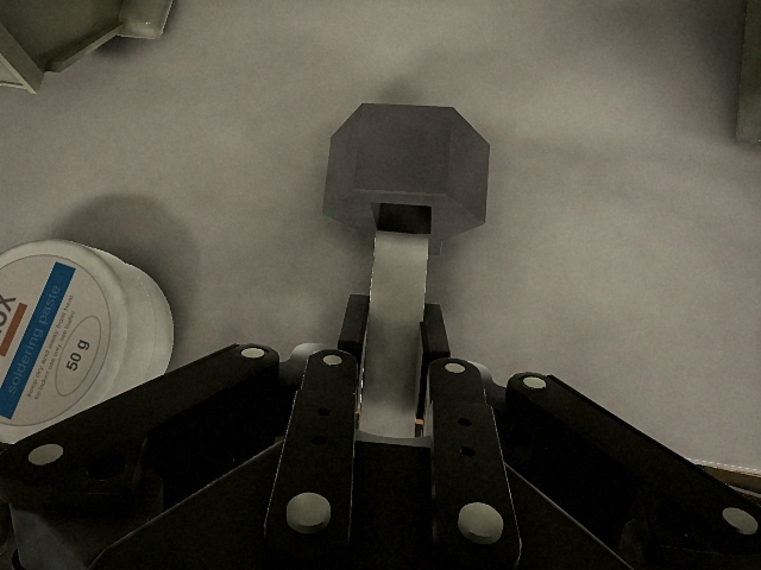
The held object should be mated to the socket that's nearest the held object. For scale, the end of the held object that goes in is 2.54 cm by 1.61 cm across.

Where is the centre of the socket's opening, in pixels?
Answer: (402, 219)

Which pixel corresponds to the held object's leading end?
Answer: (400, 239)

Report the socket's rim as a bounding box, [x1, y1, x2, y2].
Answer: [369, 202, 431, 234]

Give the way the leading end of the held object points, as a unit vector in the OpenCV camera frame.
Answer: [0.09, -0.98, 0.18]

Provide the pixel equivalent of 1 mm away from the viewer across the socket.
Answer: 1.1

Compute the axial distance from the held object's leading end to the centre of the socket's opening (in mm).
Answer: 2.6

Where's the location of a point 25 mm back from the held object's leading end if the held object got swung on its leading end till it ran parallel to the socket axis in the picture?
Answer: (393, 317)

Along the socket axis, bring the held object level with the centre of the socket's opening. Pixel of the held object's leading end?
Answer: (401, 232)

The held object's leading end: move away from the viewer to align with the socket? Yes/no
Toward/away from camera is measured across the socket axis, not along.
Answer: No

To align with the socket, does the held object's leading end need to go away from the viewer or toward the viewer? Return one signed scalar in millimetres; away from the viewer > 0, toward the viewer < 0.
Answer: -13.1

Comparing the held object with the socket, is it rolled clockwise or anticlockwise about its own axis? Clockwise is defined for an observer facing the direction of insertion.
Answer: Clockwise

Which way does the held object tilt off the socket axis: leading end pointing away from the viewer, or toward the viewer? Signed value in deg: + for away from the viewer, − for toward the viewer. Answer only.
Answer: -1

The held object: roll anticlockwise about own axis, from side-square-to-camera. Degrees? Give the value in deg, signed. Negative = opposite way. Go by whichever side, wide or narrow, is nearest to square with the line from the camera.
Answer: -3
